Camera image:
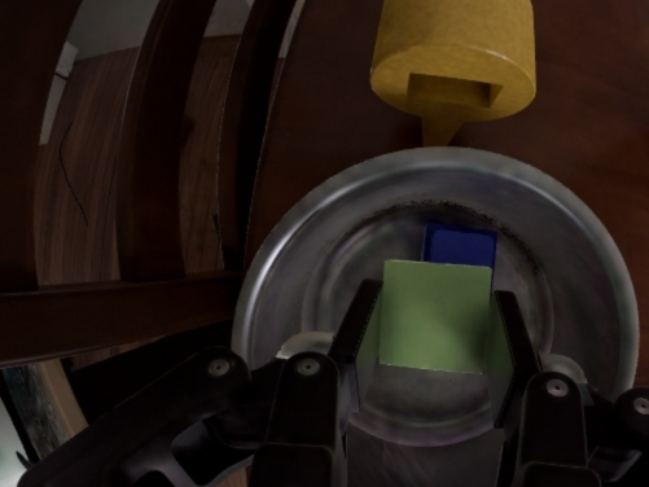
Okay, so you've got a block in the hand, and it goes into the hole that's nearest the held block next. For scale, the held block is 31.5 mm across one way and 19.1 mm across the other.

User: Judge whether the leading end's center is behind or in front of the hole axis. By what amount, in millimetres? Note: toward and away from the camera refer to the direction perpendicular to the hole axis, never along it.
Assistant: In front, 4.9 mm
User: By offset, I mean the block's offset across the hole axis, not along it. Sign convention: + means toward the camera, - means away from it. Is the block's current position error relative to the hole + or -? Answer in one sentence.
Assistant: The error is +.
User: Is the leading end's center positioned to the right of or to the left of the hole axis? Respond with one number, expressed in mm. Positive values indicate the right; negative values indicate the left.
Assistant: +0.7
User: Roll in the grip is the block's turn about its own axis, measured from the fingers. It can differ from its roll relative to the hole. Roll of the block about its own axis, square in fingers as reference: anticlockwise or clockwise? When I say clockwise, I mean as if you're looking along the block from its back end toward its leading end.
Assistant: Anticlockwise
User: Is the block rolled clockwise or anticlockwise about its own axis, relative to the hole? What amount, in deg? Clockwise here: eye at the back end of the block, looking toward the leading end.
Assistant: Anticlockwise, 11°
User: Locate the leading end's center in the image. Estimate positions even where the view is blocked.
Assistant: (440, 263)
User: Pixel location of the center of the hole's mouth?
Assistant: (452, 91)
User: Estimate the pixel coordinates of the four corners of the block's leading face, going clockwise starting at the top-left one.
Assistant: (384, 259), (397, 260), (488, 266), (492, 267)
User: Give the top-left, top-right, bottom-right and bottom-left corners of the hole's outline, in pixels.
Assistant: (407, 72), (503, 85), (489, 108), (406, 98)
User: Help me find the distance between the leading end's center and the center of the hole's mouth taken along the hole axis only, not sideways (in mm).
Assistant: 61.3 mm
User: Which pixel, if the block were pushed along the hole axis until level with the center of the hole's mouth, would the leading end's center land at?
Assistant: (454, 85)
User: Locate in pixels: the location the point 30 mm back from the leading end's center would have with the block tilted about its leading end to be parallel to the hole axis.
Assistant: (432, 355)
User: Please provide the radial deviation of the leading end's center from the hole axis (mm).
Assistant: 5.0 mm
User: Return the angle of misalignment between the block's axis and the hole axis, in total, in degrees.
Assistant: 1°
